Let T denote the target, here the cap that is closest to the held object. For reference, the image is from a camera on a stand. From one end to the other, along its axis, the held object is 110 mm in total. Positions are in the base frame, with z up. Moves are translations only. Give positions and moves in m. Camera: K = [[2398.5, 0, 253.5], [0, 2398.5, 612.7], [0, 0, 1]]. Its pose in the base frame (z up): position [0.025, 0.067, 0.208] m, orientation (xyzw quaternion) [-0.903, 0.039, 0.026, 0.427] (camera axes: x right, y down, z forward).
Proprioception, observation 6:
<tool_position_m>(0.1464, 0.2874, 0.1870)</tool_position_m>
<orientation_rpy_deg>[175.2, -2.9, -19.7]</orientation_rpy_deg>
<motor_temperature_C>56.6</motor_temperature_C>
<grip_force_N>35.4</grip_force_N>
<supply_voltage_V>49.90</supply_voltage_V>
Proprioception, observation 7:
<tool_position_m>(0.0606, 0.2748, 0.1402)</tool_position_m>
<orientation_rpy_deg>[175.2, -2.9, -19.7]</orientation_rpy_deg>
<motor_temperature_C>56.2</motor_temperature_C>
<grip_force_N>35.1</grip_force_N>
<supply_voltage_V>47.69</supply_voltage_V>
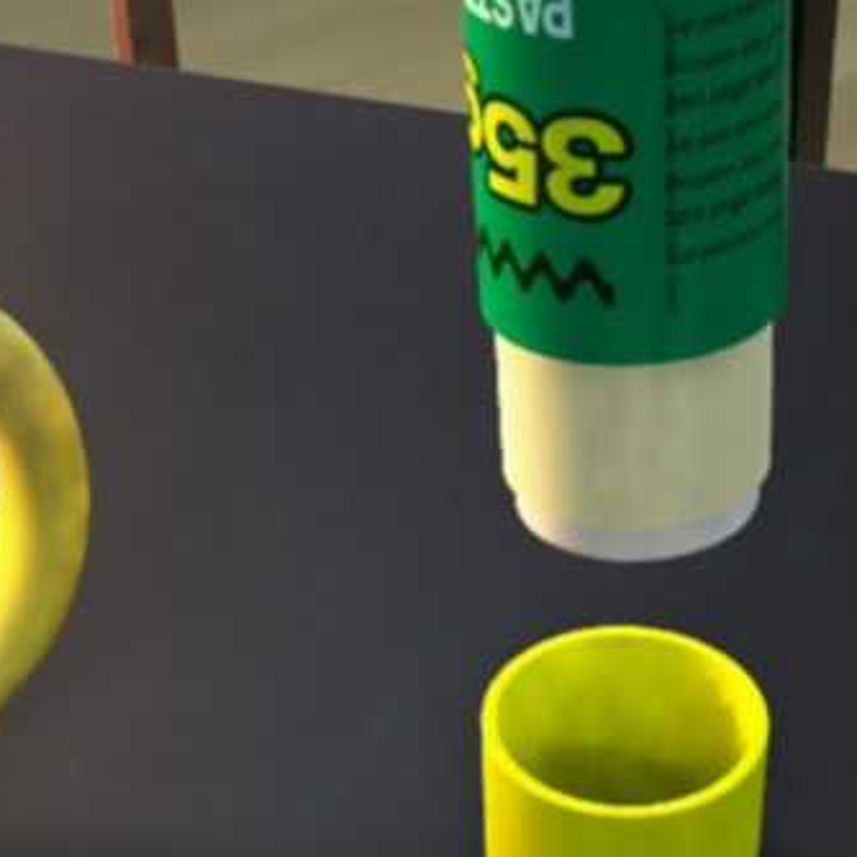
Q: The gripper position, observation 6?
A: (0.1464, 0.2874, 0.1870)
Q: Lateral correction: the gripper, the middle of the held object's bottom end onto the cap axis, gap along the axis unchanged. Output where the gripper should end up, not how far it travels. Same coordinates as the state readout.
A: (0.0586, 0.2684, 0.1402)
